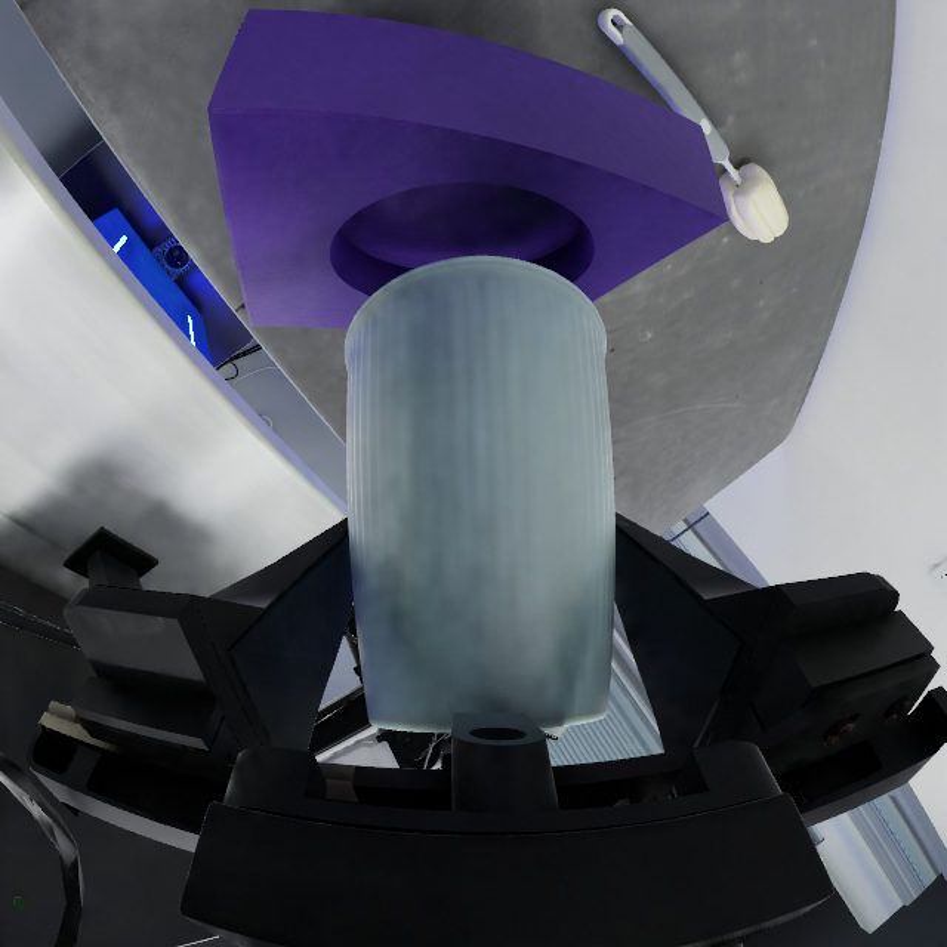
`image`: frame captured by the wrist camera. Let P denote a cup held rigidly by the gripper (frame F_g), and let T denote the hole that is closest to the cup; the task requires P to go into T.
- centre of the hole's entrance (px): (461, 261)
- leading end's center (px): (474, 358)
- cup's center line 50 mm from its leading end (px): (479, 504)
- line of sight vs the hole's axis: 62°
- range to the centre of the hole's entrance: 16.8 cm
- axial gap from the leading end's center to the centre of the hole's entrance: 35.3 mm
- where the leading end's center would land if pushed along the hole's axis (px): (472, 260)
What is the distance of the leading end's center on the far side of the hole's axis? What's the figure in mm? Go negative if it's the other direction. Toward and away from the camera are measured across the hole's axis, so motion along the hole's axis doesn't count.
-0.2
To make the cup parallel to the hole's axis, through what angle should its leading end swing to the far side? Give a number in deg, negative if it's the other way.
-24
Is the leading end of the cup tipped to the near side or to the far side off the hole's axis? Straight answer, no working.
far side
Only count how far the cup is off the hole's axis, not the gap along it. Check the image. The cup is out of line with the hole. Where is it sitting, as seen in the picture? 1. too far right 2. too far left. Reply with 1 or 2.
1
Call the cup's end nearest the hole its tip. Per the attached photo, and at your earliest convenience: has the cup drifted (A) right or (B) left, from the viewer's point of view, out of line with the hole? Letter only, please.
A
